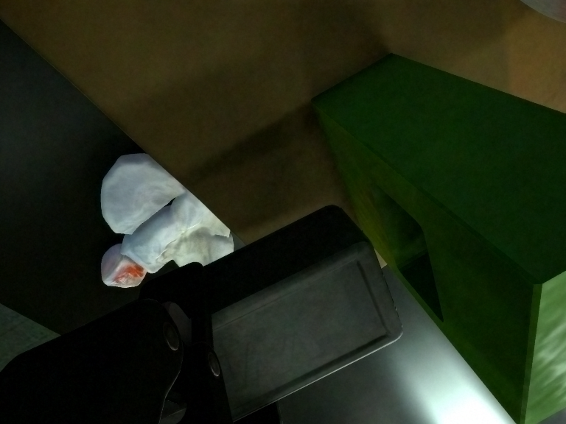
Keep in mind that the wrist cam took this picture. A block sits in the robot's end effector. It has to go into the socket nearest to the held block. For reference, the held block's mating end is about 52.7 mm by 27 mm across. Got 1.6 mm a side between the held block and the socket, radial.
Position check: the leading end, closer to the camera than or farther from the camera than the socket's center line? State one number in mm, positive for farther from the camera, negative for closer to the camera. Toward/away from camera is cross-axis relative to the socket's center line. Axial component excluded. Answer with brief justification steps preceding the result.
Leading end at (374, 268), socket at (407, 253)
Gap along the axis ≈ 11.6 mm
Pushed straight in, it lands at (402, 252)
Its miss has a component of 3.2 px farther from the camera
Scale that way ≈ 0.63 px/mm
Offset = 3.2 / 0.63 = 5.1 mm
Answer: 5.1
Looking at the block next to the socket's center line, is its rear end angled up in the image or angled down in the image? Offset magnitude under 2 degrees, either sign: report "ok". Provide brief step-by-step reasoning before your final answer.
Leading end at (374, 268)
50 mm back along its center line: (249, 331)
If it were straight, that would be at (254, 337)
The difference has a component of 7.4 px up in the image
At about 2.89 px/mm, that's 7.4 / 2.89 = 2.6 mm
Its rear end leans asin(2.6 / 50) = 3° that way, so its leading end points down in the image
Answer: Up
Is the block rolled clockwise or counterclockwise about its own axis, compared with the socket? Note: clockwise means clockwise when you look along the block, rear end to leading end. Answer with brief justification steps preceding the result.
Across its leading end, its midline runs from (359, 248) to (393, 292)
Matched to the socket, that would run from (358, 246) to (394, 295)
So it's rolled about 7° counterclockwise
Answer: Counterclockwise
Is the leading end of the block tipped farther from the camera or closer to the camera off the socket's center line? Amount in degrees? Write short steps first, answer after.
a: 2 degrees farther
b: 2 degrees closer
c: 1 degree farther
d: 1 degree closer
Leading end at (374, 268)
50 mm back along its center line: (249, 331)
If it were straight, that would be at (254, 337)
The difference has a component of 1.5 px closer to the camera
At about 0.72 px/mm, that's 1.5 / 0.72 = 2.1 mm
Its rear end leans asin(2.1 / 50) = 2° that way, so its leading end points farther from the camera
Answer: a
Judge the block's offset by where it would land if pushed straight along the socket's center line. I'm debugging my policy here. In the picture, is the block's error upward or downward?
Upward
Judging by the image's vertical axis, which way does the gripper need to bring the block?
Down
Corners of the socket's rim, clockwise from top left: (365, 173), (422, 226), (445, 326), (397, 269)
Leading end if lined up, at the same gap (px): (377, 270)
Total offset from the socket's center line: 5.1 mm
